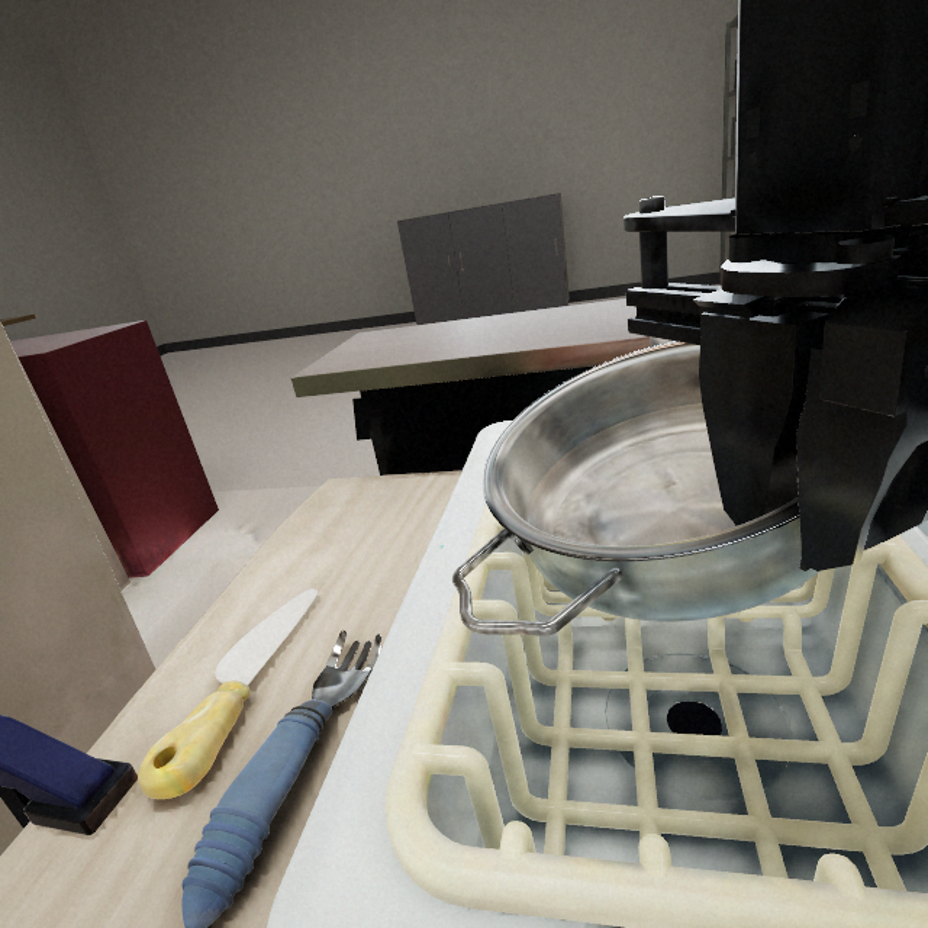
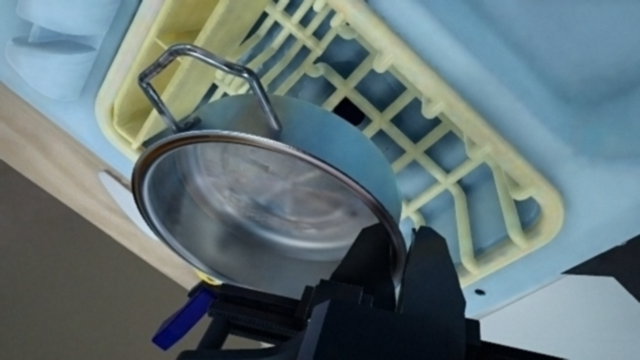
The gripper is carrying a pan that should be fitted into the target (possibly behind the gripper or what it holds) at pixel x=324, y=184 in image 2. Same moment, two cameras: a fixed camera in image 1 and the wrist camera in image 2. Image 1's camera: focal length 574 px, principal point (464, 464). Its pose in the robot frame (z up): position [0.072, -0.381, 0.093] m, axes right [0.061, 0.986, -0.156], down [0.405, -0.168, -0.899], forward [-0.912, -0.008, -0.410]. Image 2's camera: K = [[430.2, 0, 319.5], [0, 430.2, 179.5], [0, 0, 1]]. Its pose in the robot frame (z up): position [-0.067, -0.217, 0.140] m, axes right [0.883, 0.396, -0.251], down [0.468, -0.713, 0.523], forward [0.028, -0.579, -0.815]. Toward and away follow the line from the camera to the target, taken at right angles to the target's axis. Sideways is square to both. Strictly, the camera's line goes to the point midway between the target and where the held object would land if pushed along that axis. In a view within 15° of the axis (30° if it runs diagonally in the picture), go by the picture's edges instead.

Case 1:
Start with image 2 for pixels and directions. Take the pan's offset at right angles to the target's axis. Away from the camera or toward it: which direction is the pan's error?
Toward the camera.
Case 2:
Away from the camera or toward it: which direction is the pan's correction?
Away from the camera.
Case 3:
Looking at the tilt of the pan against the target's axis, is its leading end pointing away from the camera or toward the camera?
toward
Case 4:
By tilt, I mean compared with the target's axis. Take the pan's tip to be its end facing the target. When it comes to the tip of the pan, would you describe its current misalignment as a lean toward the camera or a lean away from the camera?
Toward
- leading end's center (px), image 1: (678, 507)
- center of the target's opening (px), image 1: (675, 589)
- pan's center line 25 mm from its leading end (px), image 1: (659, 439)
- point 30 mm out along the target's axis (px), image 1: (675, 497)
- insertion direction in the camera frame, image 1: [0.16, 0.90, 0.41]
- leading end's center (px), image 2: (289, 180)
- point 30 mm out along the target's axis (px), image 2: (306, 225)
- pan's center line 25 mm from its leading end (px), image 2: (269, 230)
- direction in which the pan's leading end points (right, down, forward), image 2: [0.26, -0.72, 0.65]
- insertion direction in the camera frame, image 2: [0.25, -0.52, 0.81]
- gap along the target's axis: 18.0 mm
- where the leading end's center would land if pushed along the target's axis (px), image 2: (302, 159)
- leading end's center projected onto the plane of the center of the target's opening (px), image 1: (678, 558)
